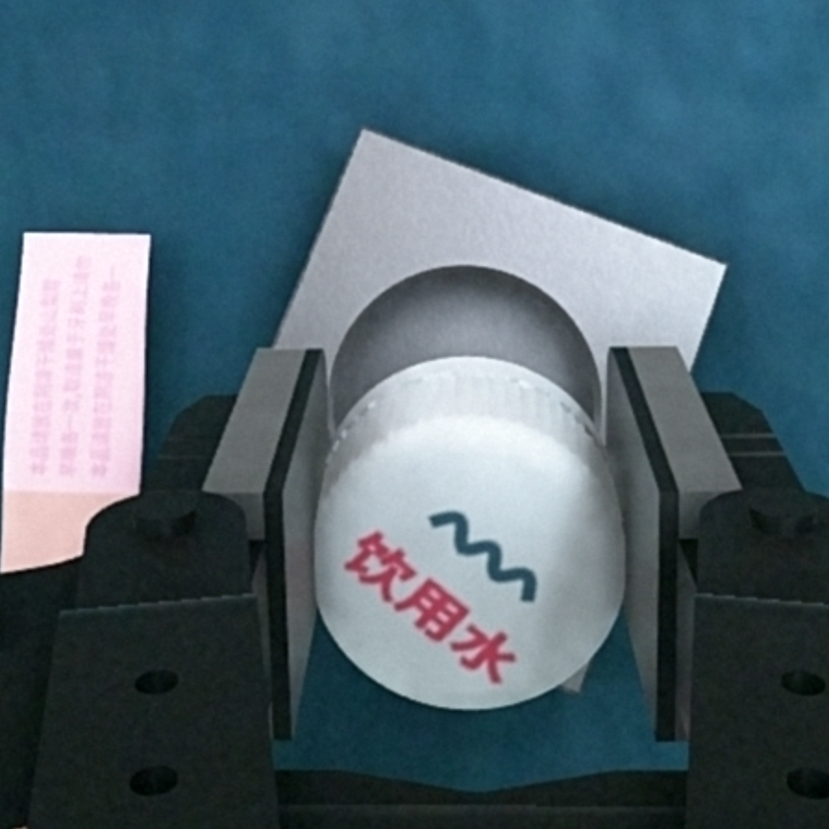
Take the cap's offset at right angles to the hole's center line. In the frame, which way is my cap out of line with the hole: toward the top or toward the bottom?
bottom

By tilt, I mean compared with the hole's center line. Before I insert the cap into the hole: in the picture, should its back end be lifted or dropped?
Lifted
